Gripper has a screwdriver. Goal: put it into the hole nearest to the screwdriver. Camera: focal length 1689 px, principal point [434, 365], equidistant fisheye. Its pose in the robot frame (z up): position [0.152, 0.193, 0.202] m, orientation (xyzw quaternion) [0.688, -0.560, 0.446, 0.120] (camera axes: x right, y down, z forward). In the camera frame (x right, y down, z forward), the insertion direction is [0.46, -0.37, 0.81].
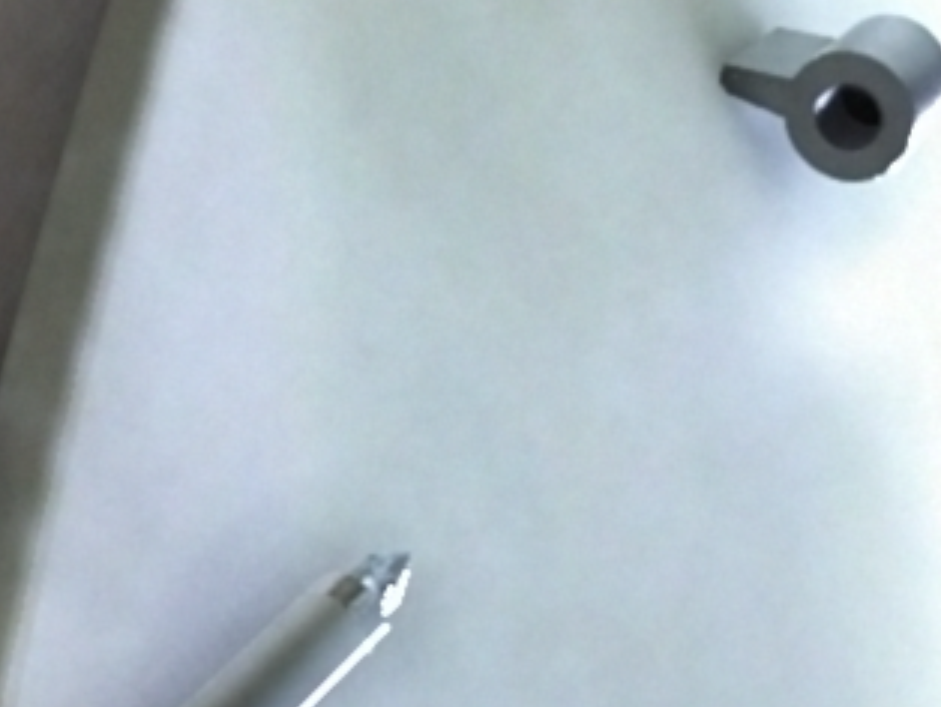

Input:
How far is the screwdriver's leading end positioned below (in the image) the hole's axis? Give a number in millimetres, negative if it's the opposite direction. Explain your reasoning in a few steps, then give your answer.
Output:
Leading end at [407, 553], hole at [848, 117]
Gap along the axis ≈ 181.5 mm
Pushed straight in, it lands at [824, 142]
Its miss has a component of 28.2 px down in the image
Scale that way ≈ 4.71 px/mm
Offset = 28.2 / 4.71 = 6.0 mm
Answer: 6.0
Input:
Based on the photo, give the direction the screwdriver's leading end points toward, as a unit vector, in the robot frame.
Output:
[0.73, -0.68, 0.11]
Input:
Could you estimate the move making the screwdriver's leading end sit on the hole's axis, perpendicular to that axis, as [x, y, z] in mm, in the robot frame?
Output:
[1.8, 1.8, 7.1]
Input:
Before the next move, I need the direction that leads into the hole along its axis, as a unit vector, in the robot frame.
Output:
[0.70, -0.71, 0.00]
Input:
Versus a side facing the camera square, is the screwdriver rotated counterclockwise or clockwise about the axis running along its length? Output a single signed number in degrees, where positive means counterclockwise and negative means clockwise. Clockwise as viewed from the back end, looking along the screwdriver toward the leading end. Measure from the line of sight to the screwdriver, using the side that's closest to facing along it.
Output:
29
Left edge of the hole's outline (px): [815, 112]
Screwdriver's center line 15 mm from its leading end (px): [333, 626]
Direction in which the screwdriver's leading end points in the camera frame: [0.51, -0.44, 0.74]
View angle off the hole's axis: 20°
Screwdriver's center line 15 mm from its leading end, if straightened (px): [341, 617]
